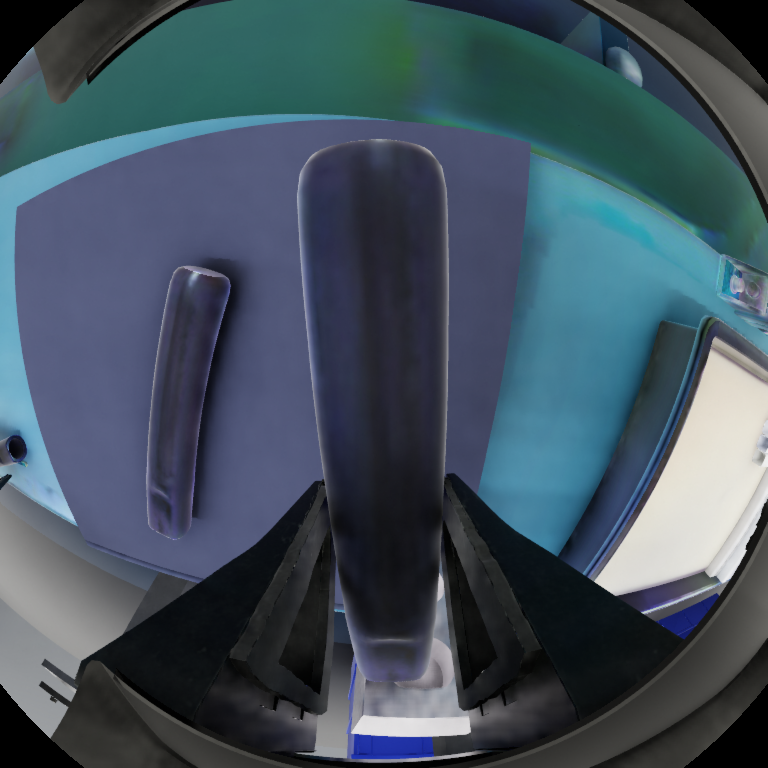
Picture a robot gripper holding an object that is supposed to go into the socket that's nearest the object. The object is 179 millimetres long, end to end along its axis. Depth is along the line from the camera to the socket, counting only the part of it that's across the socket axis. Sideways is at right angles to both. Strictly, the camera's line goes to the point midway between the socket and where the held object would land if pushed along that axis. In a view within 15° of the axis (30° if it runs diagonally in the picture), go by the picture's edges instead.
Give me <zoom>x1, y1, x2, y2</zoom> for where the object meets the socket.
<zoom>230, 388, 610, 768</zoom>
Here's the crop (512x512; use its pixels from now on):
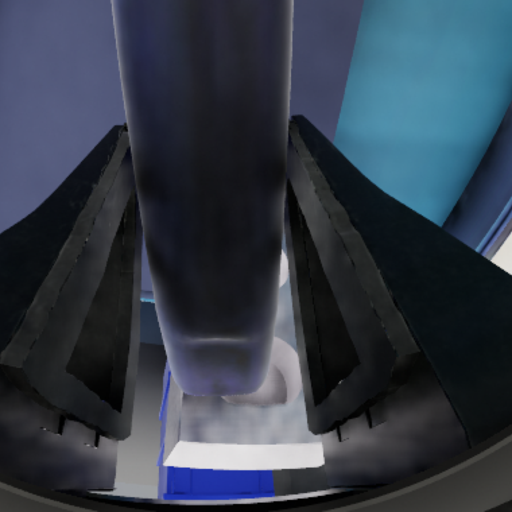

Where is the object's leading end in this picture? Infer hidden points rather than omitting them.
(220, 362)

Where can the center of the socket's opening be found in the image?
(257, 370)

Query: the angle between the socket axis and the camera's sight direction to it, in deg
29

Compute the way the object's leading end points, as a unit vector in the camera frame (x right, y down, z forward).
[0.04, 0.95, 0.30]

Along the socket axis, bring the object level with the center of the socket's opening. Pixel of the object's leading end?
(215, 370)

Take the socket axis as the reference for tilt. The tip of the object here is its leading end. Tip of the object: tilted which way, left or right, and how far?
12° to the right

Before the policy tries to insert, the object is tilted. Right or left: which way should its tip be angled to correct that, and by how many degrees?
Left, 12 degrees

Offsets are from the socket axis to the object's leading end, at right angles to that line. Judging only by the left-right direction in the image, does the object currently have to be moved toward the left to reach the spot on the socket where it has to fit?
No

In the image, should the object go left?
No

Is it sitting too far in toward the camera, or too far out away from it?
Too far in toward the camera

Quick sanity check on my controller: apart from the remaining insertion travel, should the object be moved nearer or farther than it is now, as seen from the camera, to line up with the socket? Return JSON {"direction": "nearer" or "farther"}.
{"direction": "farther"}
